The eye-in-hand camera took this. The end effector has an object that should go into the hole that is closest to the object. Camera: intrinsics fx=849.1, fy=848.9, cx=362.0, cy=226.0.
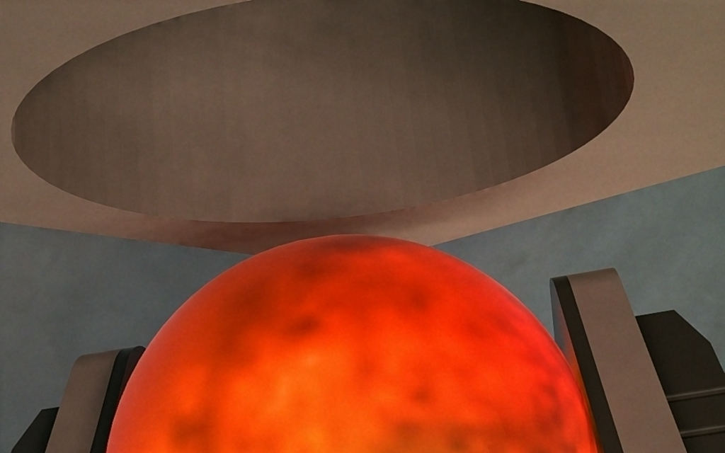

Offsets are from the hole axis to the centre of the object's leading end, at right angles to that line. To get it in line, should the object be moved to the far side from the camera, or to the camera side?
To the camera side, 14 mm.
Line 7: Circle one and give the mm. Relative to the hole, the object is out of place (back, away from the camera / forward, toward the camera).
Back, away from the camera, 14 mm
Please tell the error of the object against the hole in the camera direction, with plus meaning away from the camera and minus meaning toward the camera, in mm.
+14 mm
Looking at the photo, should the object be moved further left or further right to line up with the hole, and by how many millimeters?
Further right, 2 mm
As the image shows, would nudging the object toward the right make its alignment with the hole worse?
No
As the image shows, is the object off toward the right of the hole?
No
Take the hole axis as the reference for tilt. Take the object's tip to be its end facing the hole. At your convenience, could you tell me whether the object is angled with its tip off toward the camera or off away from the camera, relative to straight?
Toward
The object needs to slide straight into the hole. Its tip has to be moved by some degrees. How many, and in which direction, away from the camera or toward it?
13 degrees, away from the camera.
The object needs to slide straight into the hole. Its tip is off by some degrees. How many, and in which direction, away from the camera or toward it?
13 degrees, toward the camera.
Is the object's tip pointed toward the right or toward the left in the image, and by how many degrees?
Toward the left, 3°
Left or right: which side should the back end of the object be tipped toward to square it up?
Left
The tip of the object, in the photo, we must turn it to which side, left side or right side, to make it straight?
right
